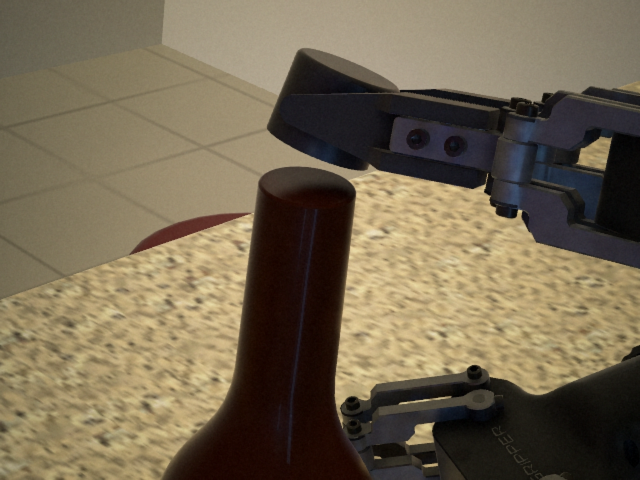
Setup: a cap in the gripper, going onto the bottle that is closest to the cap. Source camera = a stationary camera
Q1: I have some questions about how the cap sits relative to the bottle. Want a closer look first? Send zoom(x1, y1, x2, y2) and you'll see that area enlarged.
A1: zoom(210, 10, 450, 250)
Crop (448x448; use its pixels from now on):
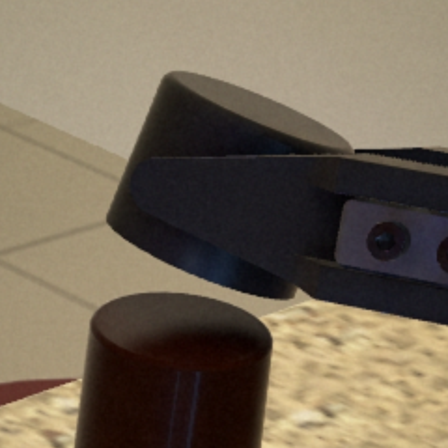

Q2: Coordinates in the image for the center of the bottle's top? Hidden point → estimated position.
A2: (182, 327)

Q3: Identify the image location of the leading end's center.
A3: (201, 255)

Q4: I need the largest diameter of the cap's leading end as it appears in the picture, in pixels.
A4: 204

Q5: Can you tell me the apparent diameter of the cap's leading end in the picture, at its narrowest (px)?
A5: 41

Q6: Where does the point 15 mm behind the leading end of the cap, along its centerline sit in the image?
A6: (238, 164)

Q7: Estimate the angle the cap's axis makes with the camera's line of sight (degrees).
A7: 79

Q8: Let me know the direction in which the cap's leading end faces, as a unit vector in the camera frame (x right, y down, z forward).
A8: [-0.38, 0.89, 0.25]

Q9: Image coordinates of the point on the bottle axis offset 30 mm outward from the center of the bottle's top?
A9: (204, 141)

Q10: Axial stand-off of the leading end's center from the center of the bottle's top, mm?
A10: 10.4 mm

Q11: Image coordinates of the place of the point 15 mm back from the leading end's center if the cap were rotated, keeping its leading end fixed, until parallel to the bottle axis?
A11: (212, 162)

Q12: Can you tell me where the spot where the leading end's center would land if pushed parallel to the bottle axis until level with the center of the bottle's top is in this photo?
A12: (193, 318)

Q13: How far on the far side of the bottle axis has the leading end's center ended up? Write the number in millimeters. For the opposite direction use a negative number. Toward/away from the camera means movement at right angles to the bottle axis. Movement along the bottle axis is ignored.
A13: 3.8

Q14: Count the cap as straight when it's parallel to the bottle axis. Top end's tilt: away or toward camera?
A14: away

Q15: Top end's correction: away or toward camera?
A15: toward

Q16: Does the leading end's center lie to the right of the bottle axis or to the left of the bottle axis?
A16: Right

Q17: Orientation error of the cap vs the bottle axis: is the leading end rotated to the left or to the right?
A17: Left
